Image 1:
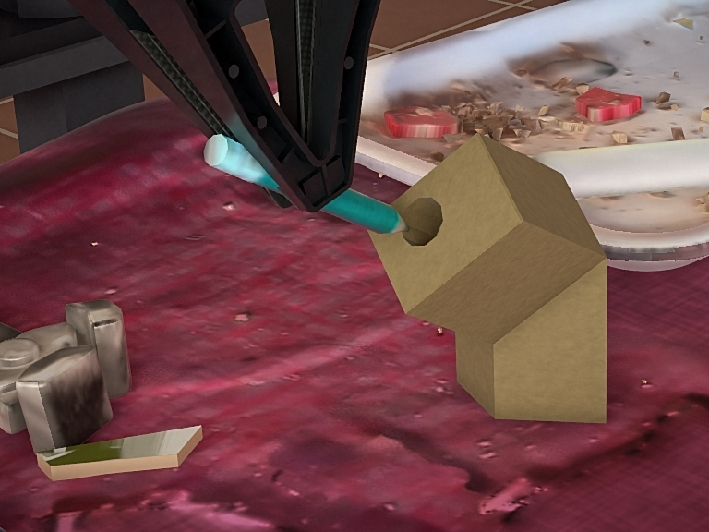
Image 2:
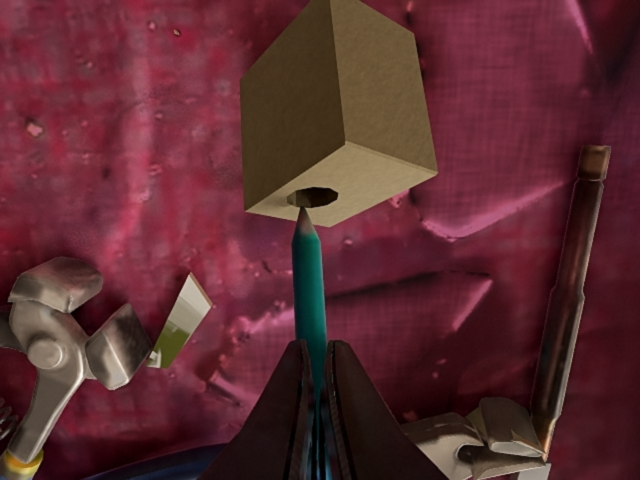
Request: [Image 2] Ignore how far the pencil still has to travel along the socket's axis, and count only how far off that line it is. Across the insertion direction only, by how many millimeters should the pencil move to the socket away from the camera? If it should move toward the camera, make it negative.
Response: -3 mm

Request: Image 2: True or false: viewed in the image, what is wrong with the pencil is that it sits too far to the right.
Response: False

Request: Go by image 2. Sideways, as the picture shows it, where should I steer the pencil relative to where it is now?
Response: Further right

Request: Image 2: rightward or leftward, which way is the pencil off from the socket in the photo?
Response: leftward
